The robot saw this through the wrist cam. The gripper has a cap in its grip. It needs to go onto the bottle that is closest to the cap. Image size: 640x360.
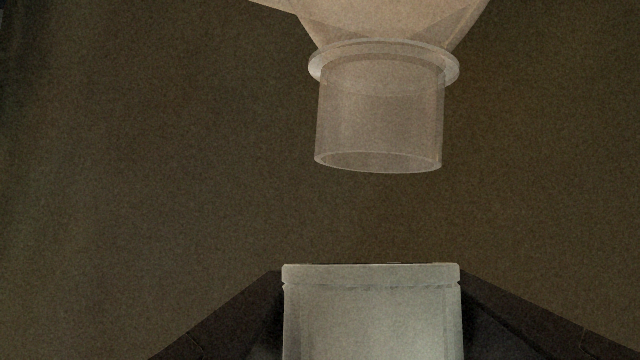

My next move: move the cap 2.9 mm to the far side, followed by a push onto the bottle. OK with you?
Not yet. Swing the cap's back end 5 deg left, pivoting on its leading end. Then make that move, and push it straight on.
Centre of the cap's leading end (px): (369, 263)
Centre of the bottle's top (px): (376, 163)
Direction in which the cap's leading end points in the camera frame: [-0.01, -0.99, 0.15]
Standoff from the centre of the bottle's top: 19.4 mm
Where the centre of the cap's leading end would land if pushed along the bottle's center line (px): (375, 160)
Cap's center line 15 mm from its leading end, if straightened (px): (363, 346)
